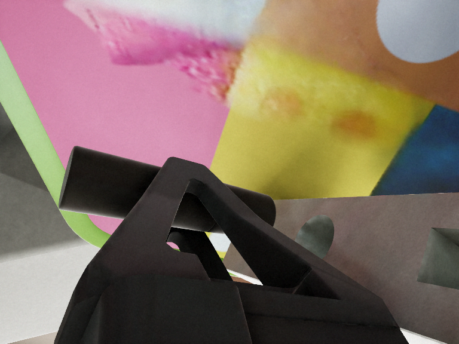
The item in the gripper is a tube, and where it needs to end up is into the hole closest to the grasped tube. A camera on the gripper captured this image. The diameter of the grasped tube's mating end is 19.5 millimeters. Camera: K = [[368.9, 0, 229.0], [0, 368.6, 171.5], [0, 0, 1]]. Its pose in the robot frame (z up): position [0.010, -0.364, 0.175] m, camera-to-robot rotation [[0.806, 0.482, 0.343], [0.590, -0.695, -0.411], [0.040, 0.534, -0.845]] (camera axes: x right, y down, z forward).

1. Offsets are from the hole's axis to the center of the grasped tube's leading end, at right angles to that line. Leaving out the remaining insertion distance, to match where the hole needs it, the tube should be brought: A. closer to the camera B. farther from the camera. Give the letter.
A
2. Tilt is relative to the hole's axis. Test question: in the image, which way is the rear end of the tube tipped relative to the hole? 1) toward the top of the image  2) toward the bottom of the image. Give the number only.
2
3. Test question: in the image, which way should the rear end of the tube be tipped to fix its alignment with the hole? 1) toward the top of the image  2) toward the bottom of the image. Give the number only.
1
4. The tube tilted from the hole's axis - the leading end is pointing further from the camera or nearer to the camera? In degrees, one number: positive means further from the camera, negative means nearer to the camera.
6
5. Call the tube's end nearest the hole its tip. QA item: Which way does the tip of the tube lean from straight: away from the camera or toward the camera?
The tip leans 6° away from the camera.
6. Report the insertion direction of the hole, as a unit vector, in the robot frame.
[1.00, 0.00, 0.00]
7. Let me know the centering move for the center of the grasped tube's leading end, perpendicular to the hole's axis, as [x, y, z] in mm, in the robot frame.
[0.0, 2.9, 2.1]
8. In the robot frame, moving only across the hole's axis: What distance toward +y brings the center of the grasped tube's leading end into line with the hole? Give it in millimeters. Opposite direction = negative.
2.9
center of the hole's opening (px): (312, 240)
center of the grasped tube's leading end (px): (263, 216)
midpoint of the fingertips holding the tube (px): (179, 186)
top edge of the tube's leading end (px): (269, 195)
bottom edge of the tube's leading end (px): (257, 238)
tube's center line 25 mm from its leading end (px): (208, 205)
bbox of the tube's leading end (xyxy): [251, 194, 276, 239]
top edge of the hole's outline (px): (326, 215)
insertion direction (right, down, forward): [0.81, 0.48, 0.34]
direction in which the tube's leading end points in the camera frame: [0.87, 0.22, 0.44]
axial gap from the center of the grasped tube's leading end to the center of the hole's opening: 23.6 mm
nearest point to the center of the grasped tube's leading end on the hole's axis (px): (268, 215)
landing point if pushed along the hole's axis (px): (306, 241)
